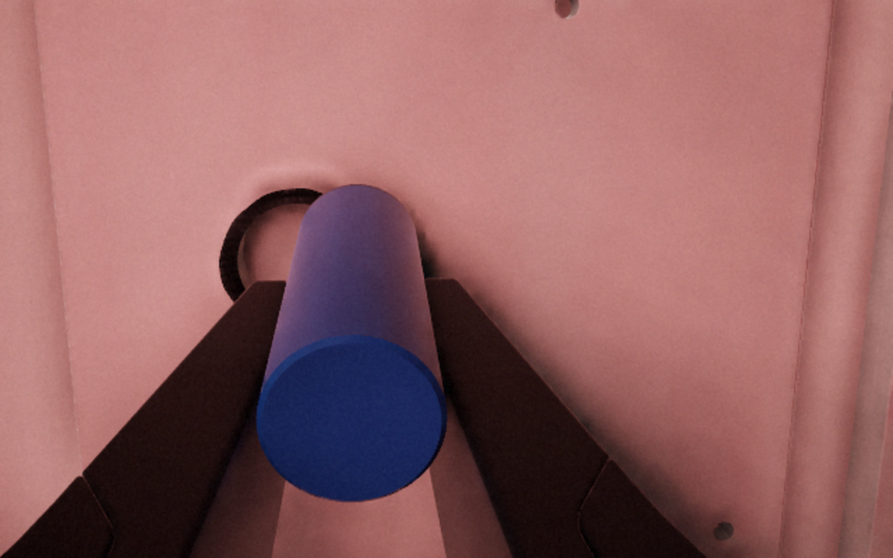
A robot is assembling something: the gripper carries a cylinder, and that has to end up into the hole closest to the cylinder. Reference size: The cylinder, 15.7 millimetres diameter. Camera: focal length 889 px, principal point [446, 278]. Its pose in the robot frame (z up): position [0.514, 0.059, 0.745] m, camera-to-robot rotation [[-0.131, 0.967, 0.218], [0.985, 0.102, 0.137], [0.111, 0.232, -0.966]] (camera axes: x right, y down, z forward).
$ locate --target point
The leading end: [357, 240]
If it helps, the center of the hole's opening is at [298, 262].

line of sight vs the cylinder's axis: 18.0 degrees
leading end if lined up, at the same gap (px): [295, 275]
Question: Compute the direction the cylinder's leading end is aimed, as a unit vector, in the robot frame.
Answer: [-0.12, 0.01, -0.99]
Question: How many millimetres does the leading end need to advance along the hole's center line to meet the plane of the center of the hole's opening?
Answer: Hard to tell when looking along the axis: about 2 to 16 mm. A side view would settle it.
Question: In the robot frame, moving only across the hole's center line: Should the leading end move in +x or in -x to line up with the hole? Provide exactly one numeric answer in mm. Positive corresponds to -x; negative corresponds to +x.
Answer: -5.8
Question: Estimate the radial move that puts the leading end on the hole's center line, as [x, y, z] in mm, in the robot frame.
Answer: [5.8, -7.8, 0.0]
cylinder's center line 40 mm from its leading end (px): [353, 374]
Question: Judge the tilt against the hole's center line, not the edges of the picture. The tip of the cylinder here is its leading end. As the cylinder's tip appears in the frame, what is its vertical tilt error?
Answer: Tip tilted up
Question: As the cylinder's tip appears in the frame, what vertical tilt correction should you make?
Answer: Tip tilted down
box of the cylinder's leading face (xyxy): [298, 183, 416, 294]
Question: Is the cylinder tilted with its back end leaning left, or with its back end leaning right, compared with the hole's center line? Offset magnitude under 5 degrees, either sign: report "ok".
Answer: ok
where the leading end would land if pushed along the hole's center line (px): [356, 229]
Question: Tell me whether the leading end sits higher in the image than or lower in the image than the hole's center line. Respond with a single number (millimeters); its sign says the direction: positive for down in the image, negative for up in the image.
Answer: -4.7
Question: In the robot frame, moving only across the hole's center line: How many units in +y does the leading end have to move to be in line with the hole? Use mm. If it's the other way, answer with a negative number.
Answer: -7.8
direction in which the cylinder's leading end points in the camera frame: [-0.08, -0.35, 0.93]
